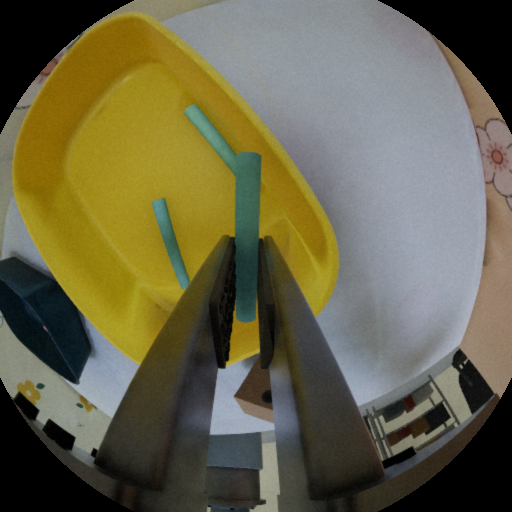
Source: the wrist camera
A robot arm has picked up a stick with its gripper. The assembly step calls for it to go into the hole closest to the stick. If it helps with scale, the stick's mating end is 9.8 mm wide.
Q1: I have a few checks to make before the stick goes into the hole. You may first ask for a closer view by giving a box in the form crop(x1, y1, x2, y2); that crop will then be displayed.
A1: crop(150, 230, 360, 440)
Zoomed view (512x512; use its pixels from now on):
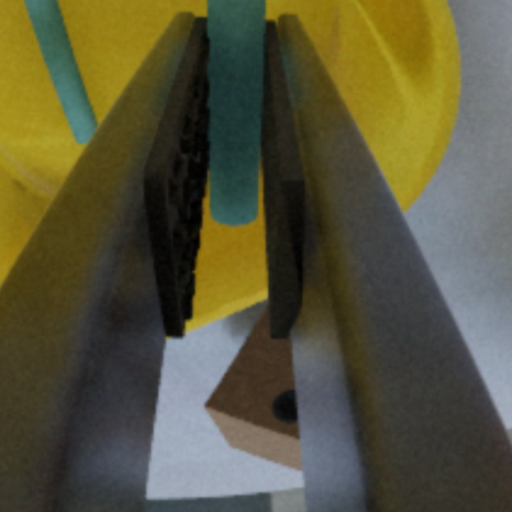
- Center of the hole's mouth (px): (292, 406)
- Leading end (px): (233, 215)
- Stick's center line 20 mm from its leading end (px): (234, 116)
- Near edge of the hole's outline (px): (296, 419)
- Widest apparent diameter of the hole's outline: 33 px
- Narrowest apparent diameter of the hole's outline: 27 px
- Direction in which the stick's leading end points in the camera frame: [-0.02, 0.98, 0.18]
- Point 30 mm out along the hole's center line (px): (276, 361)
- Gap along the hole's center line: 90.8 mm
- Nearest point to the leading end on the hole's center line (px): (224, 202)
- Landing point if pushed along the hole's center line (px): (299, 417)
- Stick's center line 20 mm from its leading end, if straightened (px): (208, 127)

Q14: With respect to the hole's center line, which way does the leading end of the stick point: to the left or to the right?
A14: Left

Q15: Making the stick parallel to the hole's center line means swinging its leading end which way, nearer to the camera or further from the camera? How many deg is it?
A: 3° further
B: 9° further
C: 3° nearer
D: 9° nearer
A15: B

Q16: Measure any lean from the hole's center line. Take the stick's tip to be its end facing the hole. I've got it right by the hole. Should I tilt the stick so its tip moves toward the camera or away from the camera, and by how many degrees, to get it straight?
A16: Tip away from the camera, 9°

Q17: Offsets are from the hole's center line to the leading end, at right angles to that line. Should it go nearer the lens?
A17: No

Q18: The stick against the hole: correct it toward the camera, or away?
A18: away

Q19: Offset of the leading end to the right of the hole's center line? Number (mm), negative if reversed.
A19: +1.0
